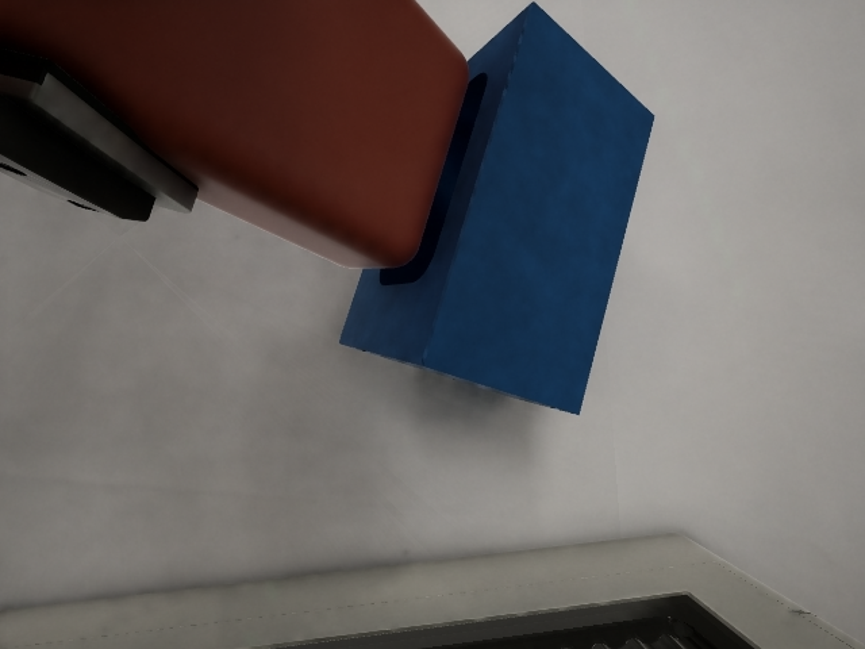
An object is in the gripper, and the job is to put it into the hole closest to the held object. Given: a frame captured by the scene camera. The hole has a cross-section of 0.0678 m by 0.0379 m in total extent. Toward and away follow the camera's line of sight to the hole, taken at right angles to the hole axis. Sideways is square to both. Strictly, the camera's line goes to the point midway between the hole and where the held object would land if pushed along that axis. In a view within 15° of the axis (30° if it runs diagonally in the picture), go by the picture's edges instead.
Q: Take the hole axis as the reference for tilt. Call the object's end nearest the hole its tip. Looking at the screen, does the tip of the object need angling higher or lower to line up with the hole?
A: Higher

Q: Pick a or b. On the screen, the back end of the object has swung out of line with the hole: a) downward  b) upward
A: b

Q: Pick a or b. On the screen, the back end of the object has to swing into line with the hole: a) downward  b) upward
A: a

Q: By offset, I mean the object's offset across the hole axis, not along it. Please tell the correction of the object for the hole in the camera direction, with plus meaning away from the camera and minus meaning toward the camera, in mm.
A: +5 mm

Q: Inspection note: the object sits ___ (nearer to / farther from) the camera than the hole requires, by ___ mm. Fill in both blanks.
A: Nearer to, 5 mm

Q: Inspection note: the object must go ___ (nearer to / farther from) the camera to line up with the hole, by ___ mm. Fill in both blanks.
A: Farther from, 5 mm

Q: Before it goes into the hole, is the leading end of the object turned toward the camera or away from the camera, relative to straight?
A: away
